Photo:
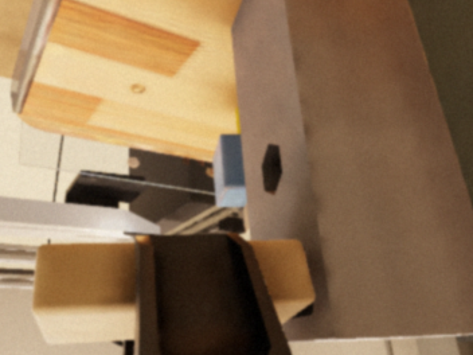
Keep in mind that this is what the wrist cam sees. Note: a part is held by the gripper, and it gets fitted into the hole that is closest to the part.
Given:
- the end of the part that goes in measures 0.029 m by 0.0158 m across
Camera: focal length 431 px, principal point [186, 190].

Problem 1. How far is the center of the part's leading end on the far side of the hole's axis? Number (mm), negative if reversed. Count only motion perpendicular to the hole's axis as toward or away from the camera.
-9

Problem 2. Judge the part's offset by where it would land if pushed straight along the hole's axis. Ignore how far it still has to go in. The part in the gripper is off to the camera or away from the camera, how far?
To the camera, 9 mm.

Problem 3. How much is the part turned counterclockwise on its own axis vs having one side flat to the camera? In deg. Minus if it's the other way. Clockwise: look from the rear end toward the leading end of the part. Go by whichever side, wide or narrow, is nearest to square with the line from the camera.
18

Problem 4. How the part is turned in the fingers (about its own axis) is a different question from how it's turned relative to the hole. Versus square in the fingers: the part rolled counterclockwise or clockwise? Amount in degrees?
1 degree clockwise

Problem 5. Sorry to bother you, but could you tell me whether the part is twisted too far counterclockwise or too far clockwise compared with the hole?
Counterclockwise

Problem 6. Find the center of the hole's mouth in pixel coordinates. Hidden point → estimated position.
[285, 286]

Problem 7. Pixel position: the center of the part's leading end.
[288, 288]

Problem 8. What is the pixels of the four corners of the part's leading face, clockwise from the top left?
[303, 237], [319, 300], [275, 332], [264, 278]

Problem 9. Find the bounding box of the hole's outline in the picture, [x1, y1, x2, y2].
[263, 243, 314, 322]

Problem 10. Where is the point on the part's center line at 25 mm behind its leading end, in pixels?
[194, 291]

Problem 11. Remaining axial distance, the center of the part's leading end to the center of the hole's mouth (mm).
3 mm

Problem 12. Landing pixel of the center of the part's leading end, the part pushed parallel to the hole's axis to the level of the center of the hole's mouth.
[298, 288]
